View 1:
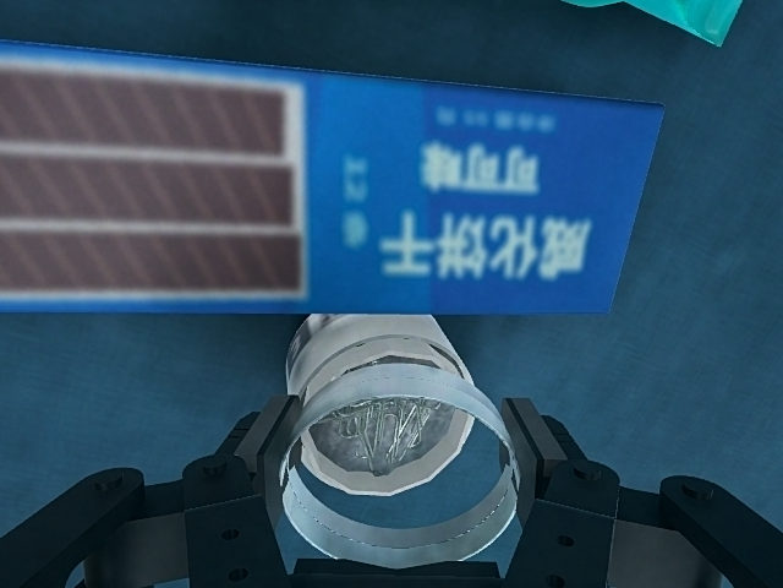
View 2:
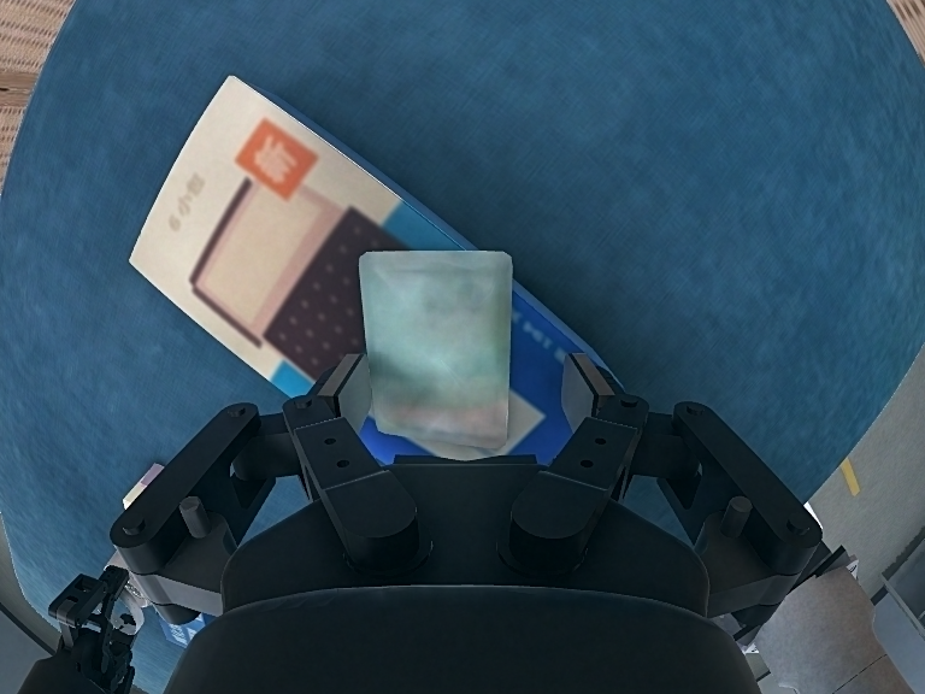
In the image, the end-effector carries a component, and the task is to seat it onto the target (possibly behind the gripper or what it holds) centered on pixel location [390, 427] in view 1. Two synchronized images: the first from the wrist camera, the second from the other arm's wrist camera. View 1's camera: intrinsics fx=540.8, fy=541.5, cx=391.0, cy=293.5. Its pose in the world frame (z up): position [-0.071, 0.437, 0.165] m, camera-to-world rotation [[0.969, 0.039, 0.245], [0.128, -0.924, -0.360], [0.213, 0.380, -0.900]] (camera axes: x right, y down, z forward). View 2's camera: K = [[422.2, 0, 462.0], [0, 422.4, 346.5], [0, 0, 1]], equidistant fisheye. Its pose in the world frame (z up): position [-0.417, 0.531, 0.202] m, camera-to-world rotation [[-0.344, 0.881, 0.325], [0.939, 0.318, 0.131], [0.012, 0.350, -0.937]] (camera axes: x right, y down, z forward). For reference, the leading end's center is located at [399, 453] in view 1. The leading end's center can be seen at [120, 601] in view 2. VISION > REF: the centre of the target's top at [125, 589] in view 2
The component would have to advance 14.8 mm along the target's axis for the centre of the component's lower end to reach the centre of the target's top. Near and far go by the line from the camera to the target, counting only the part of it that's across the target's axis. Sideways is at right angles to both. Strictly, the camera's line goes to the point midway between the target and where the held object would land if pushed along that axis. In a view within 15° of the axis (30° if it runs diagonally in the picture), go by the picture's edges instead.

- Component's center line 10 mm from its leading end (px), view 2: [114, 607]
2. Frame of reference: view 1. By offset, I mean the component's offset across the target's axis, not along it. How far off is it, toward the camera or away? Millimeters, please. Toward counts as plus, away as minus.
+2.8 mm
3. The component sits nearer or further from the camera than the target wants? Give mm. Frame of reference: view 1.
Nearer, 2.8 mm.
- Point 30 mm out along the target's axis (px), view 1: [416, 503]
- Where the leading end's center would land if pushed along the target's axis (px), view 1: [387, 420]
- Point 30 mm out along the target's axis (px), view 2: [111, 612]
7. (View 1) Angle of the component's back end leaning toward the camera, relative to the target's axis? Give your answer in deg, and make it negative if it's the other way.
0
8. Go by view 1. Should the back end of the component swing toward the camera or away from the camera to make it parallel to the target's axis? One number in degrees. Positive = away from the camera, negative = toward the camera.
0
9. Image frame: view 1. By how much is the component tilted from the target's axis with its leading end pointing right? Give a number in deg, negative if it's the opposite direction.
14
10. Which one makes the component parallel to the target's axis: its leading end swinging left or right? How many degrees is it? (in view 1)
Left, 14°
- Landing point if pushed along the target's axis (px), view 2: [127, 590]
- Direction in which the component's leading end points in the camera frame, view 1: [0.02, -0.45, 0.89]
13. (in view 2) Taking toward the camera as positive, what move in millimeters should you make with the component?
-2.0 mm
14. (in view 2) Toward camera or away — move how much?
2.0 mm away from the camera.
